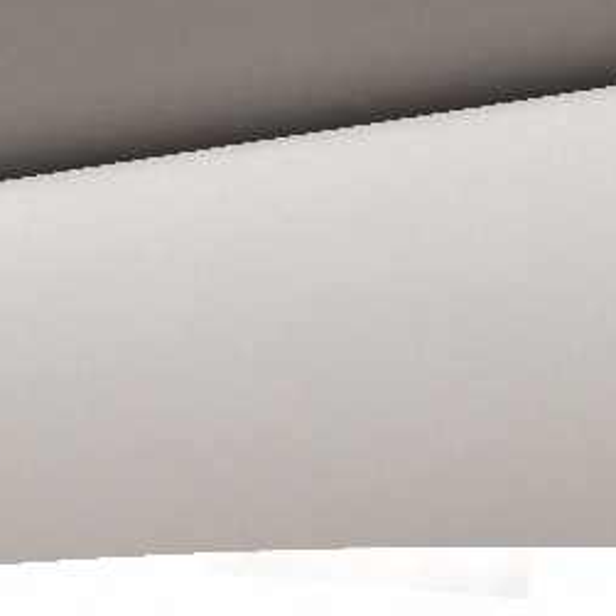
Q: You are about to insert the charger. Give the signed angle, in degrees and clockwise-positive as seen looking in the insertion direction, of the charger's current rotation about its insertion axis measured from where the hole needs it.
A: -14°
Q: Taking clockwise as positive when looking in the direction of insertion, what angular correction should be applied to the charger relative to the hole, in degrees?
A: 14°
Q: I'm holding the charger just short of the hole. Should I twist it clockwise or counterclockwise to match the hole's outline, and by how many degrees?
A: Clockwise, 14 degrees.
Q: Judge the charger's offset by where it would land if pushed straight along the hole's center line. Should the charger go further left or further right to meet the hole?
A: right
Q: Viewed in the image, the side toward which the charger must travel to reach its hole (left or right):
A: Right
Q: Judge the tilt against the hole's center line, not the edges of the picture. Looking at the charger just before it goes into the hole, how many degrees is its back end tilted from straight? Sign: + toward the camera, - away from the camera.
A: -10°
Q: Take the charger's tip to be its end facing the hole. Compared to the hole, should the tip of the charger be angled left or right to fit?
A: Left.
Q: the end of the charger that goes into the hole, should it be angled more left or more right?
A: left
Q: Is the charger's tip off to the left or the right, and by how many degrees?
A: The right, 7°
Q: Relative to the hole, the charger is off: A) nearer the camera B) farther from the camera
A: A
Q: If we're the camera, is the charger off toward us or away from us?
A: toward us
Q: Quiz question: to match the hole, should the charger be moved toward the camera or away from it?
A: Away from it
